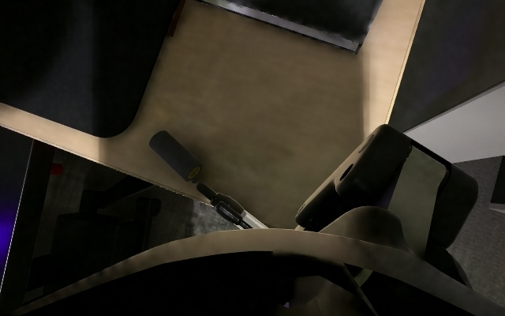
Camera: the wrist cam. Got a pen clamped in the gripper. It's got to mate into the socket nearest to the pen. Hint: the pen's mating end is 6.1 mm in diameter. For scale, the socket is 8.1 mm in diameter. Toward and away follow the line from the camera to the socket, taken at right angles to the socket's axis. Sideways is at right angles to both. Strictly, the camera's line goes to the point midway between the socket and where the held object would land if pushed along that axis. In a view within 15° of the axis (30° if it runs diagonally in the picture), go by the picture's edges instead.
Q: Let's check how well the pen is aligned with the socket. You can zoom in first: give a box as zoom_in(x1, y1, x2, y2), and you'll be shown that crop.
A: zoom_in(150, 130, 250, 230)
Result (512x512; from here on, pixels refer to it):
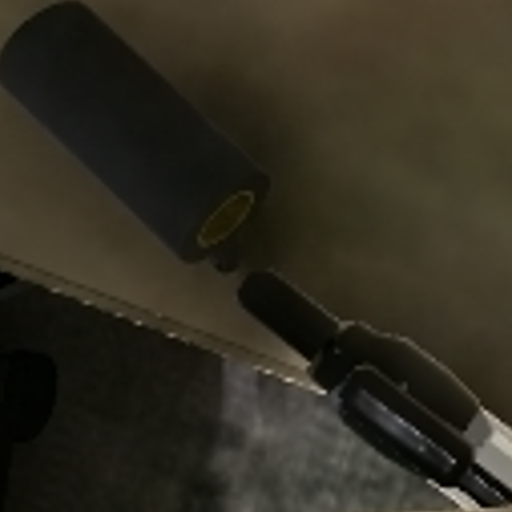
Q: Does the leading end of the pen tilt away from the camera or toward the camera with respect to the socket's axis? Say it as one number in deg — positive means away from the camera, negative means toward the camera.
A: -6
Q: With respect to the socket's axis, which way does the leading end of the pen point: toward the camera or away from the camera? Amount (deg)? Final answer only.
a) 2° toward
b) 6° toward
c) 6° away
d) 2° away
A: b
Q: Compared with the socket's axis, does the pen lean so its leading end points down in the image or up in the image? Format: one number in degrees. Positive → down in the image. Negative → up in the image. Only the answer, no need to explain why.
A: 6
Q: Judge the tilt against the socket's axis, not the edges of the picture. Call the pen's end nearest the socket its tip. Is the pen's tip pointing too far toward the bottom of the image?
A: Yes
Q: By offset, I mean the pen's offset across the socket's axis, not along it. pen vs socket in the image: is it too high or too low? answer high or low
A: low
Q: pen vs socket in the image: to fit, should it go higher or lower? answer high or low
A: high
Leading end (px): (246, 280)
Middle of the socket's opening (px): (226, 218)
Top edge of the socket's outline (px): (249, 195)
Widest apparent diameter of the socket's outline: 65 px
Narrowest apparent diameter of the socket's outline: 22 px
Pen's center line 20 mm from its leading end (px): (372, 378)
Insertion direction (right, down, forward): [-0.74, -0.64, 0.21]
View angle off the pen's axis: 79°
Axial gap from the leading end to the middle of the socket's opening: 8 mm
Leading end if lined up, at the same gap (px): (271, 261)
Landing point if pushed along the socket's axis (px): (200, 236)
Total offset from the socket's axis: 4 mm
